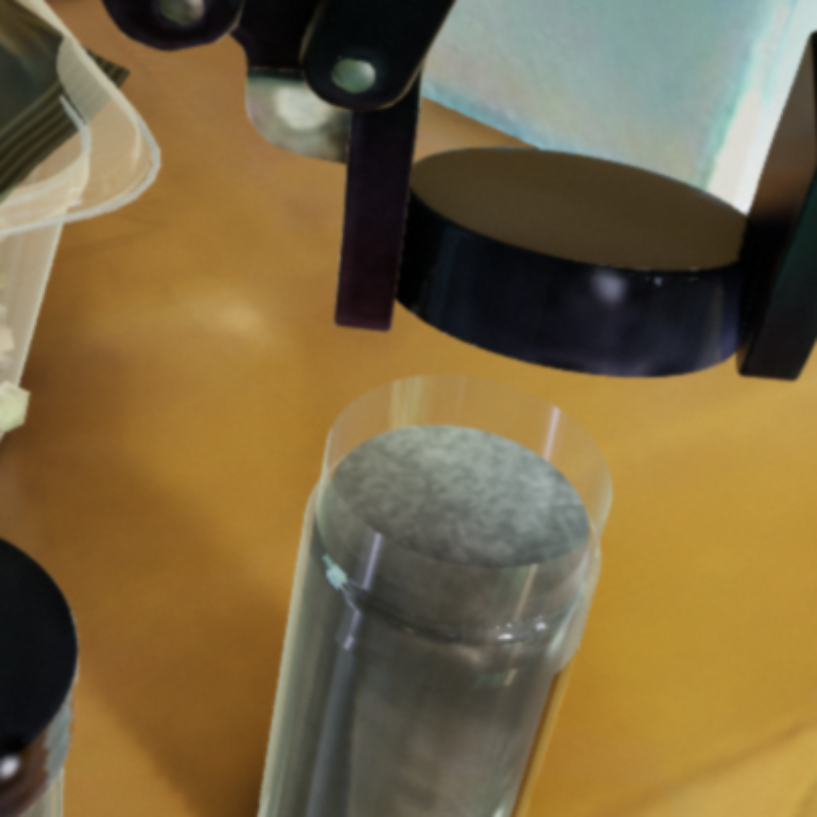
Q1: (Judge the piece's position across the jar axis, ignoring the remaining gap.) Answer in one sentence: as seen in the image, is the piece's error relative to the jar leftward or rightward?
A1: Its error is rightward.
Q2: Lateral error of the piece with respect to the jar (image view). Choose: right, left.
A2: Right
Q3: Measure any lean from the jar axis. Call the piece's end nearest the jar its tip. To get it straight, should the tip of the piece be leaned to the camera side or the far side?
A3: Lean it 15° to the far side.
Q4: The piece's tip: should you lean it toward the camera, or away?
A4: away
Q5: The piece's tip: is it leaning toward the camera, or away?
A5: toward
